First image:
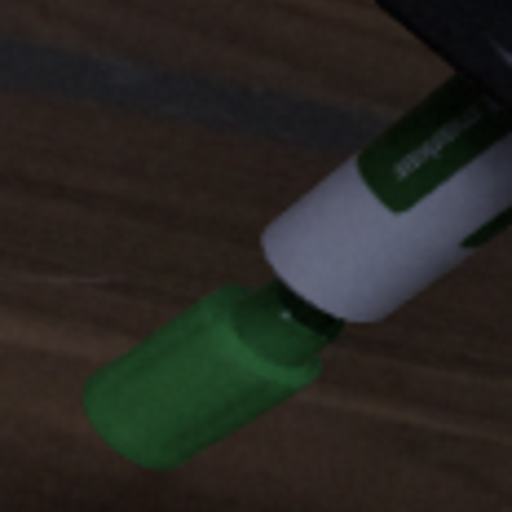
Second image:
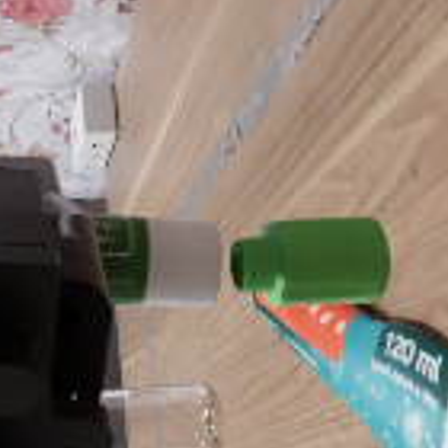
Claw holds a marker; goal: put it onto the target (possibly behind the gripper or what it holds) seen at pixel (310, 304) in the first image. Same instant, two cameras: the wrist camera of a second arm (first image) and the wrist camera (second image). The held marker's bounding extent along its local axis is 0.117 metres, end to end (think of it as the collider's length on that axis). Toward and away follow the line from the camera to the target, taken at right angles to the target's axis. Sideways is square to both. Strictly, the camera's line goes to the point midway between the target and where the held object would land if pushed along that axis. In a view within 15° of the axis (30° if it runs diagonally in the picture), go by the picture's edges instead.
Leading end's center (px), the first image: (321, 274)
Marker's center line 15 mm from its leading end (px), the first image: (431, 189)
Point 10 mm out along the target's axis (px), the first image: (383, 256)
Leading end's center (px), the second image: (211, 264)
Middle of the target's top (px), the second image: (237, 265)
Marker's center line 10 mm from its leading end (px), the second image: (161, 262)
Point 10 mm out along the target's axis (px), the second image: (186, 268)
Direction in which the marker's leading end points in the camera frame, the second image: [0.99, 0.05, 0.14]
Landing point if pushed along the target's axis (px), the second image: (232, 263)
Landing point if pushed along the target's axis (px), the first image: (290, 294)
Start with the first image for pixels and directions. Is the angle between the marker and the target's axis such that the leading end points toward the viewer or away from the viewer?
Toward
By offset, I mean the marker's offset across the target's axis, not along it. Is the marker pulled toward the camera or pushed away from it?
pulled
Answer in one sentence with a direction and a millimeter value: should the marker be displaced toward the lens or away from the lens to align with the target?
It should be displaced 1 mm away from the lens.
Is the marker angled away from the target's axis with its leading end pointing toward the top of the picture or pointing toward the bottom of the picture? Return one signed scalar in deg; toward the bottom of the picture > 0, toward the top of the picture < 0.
4
